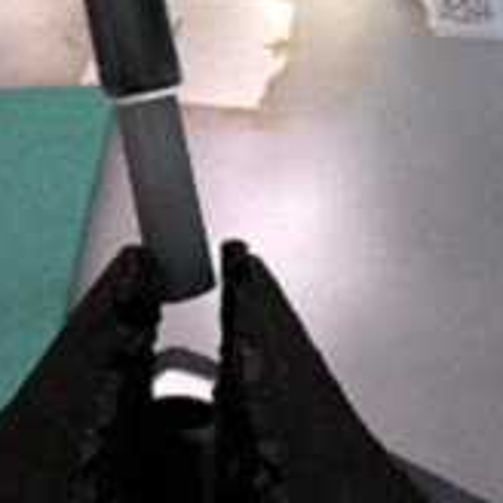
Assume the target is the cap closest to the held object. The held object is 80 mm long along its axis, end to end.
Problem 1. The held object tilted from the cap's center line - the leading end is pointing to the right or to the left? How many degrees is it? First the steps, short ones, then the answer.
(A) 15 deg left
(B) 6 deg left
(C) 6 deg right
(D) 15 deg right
Leading end at (185, 292)
30 mm back along its center line: (135, 48)
If it were straight, that would be at (195, 42)
The difference has a component of 59.8 px to the left
At about 7.77 px/mm, that's 59.8 / 7.77 = 7.7 mm
Its back end leans asin(7.7 / 30) = 15° that way, so its leading end points to the right
Answer: D

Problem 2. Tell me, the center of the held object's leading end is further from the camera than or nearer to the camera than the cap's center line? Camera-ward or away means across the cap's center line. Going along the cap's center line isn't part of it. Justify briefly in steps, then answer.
Leading end at (185, 292), cap at (179, 412)
Gap along the axis ≈ 11.8 mm
Pushed straight in, it lands at (181, 399)
Its miss has a component of 13.3 px further from the camera
Scale that way ≈ 3.73 px/mm
Offset = 13.3 / 3.73 = 3.6 mm
Answer: further

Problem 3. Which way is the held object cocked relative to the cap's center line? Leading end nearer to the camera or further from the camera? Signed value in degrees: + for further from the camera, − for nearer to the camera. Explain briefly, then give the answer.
If it were straight, the held object would be seen about 75° from end-on
It's seen about 77° from end-on
Its back end leans 77 - 75 = 2° further from the camera, so its leading end points nearer to the camera
Answer: -2
